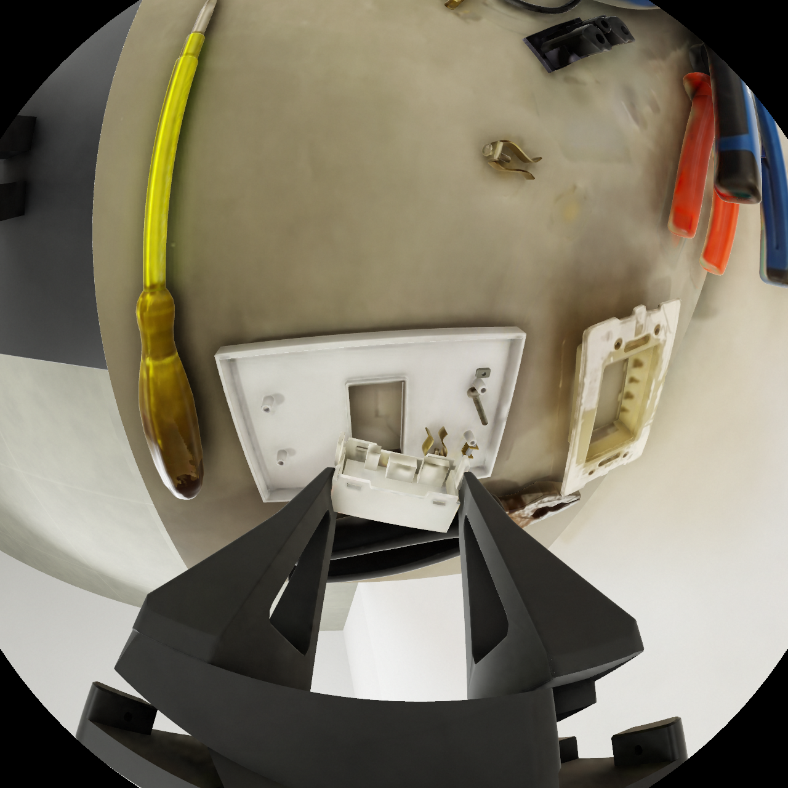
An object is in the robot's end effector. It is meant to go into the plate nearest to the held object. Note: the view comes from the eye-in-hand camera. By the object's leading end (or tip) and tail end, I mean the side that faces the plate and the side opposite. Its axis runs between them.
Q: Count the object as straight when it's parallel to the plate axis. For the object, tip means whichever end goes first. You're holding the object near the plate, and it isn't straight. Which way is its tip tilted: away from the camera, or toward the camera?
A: away
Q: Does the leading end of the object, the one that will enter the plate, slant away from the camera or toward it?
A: away
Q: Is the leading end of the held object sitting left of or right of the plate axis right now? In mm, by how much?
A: right, 3.5 mm
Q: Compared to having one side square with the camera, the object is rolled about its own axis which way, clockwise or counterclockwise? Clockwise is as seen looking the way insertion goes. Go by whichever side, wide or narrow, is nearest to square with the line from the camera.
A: clockwise
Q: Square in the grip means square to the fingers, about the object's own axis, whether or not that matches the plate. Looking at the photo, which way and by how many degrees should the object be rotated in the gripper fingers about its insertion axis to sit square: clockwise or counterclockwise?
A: counterclockwise, 12.2°
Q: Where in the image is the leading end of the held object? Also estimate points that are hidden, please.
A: (396, 468)
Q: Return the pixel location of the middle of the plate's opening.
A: (378, 431)
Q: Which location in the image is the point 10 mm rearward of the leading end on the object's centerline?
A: (394, 485)
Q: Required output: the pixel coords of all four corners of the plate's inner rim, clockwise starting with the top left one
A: (218, 359), (522, 338), (489, 475), (266, 500)
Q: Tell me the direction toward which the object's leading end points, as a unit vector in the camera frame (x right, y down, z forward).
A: [0.06, -0.42, 0.91]
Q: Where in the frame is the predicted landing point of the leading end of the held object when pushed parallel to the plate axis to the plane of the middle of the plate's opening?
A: (387, 429)
